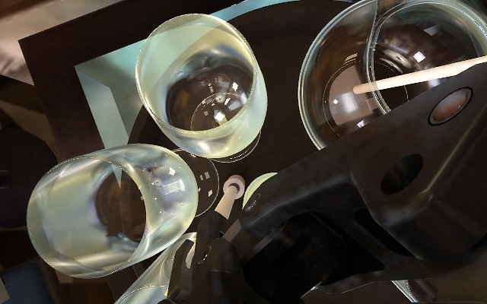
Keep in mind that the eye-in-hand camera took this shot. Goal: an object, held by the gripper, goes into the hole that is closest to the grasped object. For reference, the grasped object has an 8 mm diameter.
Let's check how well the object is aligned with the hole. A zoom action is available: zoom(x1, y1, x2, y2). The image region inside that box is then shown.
zoom(180, 130, 280, 230)
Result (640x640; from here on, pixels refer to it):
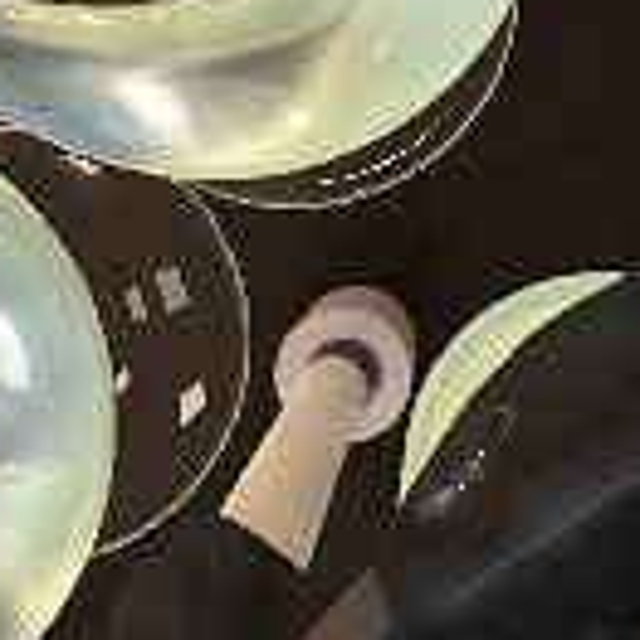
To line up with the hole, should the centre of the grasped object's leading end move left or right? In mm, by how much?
1.1 mm right
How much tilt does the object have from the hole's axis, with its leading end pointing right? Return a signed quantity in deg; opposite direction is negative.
0.5
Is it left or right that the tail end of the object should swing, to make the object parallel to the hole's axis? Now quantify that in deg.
0.5° right
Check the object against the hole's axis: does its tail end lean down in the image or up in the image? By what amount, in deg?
0.9° down
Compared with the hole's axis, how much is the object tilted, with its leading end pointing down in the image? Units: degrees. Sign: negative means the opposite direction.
-0.9
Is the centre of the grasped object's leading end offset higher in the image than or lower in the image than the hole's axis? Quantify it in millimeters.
1.2 mm lower
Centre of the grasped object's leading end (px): x=333, y=387
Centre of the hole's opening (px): x=344, y=375
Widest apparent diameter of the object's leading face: 65 px
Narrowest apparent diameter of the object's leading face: 63 px
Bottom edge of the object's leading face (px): x=333, y=420
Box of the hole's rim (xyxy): [305, 337, 382, 413]
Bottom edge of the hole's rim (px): x=343, y=414
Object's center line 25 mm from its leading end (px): x=323, y=410
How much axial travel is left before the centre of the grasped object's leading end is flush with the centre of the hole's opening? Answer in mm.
Hard to tell from nearly end-on: probably 0 to 28 mm. A look from the side would help.
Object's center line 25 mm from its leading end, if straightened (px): x=325, y=406
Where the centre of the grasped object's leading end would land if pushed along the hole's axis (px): x=335, y=385
